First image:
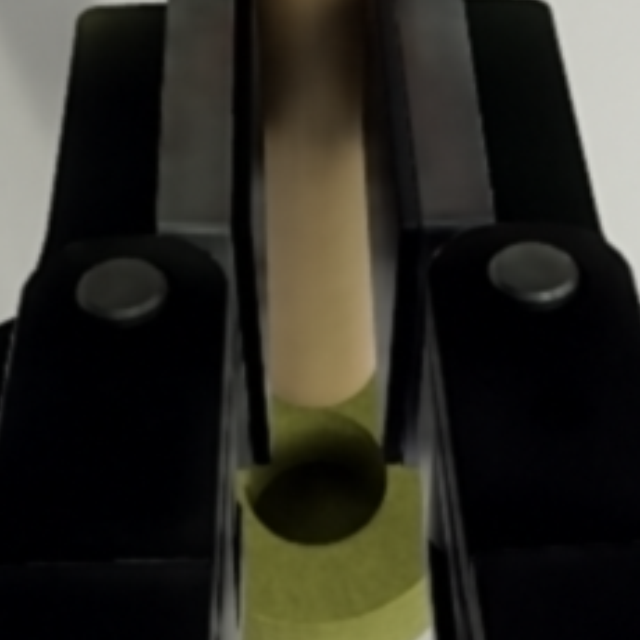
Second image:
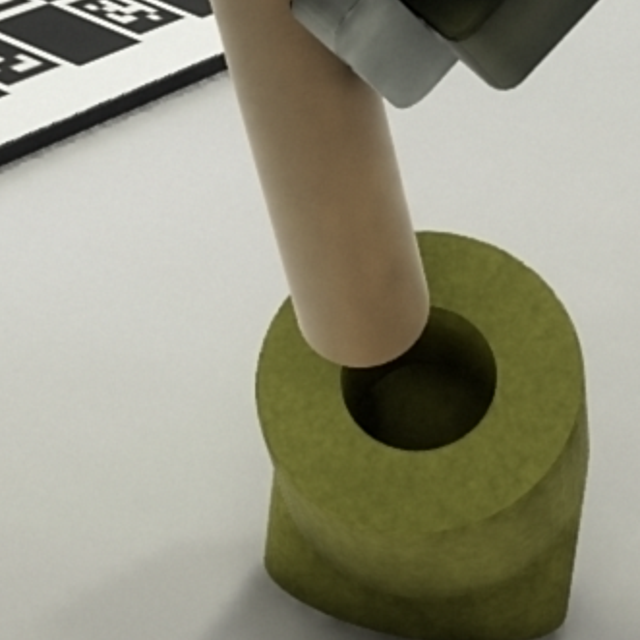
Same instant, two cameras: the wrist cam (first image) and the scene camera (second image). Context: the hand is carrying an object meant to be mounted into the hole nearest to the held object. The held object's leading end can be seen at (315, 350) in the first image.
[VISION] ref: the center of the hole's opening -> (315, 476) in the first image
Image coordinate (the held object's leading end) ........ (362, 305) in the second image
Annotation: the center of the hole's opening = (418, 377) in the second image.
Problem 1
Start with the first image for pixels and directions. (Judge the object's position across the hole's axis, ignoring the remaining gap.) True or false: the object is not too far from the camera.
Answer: False

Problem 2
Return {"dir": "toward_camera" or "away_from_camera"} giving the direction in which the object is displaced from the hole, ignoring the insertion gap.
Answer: {"dir": "away_from_camera"}

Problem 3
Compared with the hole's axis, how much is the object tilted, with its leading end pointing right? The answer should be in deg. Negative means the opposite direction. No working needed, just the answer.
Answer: -1

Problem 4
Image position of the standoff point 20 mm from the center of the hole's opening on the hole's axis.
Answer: (311, 400)

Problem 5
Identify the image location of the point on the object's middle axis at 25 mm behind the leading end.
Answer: (312, 227)

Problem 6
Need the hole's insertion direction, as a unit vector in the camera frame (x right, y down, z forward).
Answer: [-0.01, 0.57, 0.82]

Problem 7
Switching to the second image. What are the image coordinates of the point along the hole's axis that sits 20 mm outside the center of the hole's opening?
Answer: (402, 294)

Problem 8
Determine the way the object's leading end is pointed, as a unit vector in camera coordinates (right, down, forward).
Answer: [0.13, 0.54, 0.83]

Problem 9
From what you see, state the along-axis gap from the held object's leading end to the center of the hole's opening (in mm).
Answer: 23

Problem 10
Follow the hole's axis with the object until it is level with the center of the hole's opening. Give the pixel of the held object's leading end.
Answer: (383, 399)

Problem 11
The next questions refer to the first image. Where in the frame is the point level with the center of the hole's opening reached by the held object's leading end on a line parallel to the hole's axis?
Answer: (320, 441)

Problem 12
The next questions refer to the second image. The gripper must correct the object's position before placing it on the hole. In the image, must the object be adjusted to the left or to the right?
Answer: To the right

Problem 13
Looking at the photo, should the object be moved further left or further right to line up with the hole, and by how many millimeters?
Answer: Further right, 4 mm
